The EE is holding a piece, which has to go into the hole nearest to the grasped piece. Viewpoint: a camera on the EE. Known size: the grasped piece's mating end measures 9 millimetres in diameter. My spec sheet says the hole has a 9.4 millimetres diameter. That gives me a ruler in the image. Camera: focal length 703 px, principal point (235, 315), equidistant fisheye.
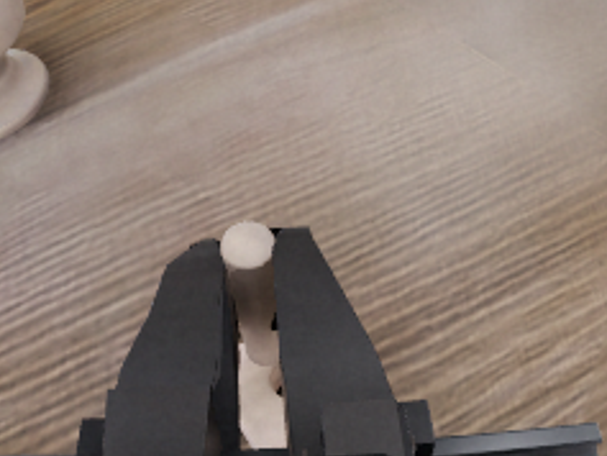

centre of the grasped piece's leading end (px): (265, 347)
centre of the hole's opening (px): (291, 378)
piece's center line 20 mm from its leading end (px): (258, 313)
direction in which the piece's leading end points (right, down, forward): [0.10, 0.39, 0.92]
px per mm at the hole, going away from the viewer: 4.2
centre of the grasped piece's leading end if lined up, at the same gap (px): (291, 372)
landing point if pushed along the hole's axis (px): (266, 354)
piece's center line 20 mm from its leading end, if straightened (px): (257, 309)
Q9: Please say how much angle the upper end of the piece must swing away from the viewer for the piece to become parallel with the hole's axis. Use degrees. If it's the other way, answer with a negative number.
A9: 2
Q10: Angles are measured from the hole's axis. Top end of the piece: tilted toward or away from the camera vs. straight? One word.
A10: toward
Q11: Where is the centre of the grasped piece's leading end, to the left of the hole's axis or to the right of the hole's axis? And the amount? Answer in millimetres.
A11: 4.8 mm left
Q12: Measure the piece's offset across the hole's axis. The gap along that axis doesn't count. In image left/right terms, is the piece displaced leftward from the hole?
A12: Yes
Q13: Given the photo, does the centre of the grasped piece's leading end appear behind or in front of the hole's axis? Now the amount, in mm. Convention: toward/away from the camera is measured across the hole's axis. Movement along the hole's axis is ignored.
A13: 6.7 mm behind
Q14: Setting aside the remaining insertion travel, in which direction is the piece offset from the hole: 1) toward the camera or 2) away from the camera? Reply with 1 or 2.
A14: 2
